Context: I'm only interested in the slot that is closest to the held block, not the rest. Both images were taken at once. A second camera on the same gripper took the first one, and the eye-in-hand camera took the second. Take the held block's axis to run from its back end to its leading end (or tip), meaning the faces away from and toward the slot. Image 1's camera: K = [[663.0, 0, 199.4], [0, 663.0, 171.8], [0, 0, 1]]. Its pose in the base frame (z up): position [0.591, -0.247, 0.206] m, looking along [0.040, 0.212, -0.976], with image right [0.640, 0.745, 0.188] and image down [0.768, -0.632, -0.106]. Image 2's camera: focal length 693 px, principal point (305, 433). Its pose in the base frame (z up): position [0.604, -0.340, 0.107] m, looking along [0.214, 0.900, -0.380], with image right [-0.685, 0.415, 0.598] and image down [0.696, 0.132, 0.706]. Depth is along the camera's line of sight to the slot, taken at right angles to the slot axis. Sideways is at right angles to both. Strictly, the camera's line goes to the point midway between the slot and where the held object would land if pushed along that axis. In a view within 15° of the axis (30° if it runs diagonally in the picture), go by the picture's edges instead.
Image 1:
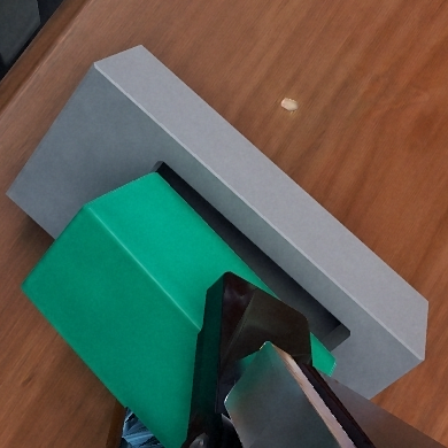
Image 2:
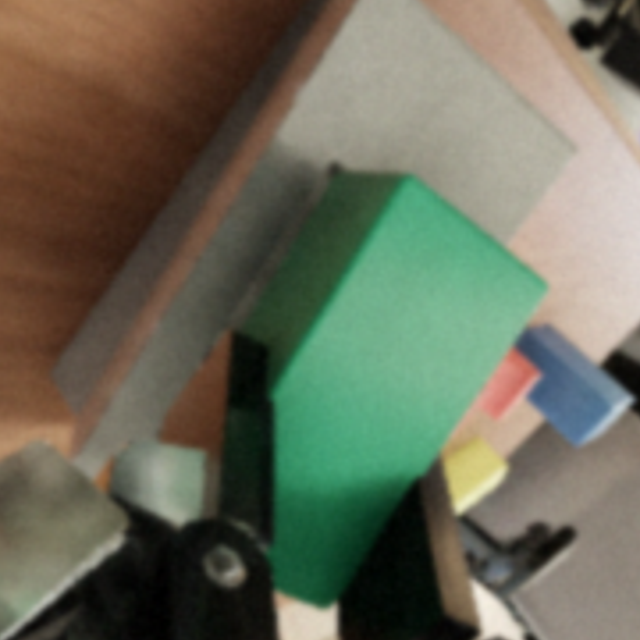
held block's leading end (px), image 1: (208, 298)
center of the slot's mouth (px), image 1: (218, 282)
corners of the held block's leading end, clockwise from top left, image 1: (155, 168), (341, 360), (260, 425), (93, 243)
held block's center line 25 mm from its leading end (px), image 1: (157, 346)
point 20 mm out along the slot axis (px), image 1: (189, 326)
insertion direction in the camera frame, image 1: [0.34, -0.33, 0.88]
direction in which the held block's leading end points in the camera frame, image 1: [0.43, -0.22, 0.88]
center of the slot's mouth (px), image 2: (302, 349)
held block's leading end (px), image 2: (309, 363)
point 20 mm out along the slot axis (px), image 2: (325, 392)
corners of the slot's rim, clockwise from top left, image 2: (333, 157), (461, 254), (278, 503), (150, 441)
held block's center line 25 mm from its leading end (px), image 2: (357, 408)
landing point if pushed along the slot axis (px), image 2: (301, 349)
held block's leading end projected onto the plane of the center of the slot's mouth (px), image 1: (218, 283)
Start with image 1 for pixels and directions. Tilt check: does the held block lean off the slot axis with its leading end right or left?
right
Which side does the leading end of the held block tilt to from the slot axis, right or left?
right
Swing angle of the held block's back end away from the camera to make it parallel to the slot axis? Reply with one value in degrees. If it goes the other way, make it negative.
2
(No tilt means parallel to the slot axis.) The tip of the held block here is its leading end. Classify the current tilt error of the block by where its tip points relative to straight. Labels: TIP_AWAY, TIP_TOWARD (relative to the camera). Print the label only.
TIP_AWAY
